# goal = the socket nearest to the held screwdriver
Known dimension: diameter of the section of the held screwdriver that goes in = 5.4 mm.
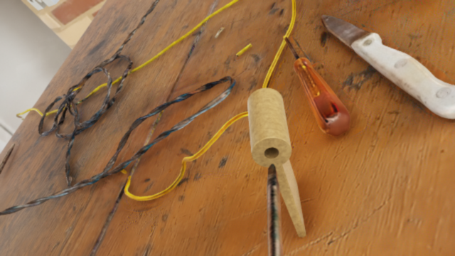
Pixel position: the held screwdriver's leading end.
(272, 164)

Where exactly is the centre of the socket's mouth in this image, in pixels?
(271, 153)

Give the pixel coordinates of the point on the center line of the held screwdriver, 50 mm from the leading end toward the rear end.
(275, 238)

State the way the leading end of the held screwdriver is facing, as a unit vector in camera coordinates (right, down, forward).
[0.06, -0.49, 0.87]

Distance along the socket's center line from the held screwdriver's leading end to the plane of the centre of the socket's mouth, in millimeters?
7.9 mm

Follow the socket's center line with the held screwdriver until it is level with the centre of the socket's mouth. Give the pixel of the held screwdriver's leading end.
(271, 153)

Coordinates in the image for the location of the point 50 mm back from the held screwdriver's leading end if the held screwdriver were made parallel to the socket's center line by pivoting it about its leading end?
(283, 254)

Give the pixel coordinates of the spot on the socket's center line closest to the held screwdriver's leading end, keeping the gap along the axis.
(273, 164)

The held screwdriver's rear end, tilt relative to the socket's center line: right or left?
Left

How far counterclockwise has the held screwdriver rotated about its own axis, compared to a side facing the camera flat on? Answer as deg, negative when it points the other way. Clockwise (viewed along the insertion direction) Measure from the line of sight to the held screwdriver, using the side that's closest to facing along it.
14

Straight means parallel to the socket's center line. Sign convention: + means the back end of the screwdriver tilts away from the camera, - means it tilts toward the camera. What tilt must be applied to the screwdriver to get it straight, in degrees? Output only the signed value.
+10

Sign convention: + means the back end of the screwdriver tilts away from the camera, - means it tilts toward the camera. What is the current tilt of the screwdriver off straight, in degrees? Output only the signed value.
-10
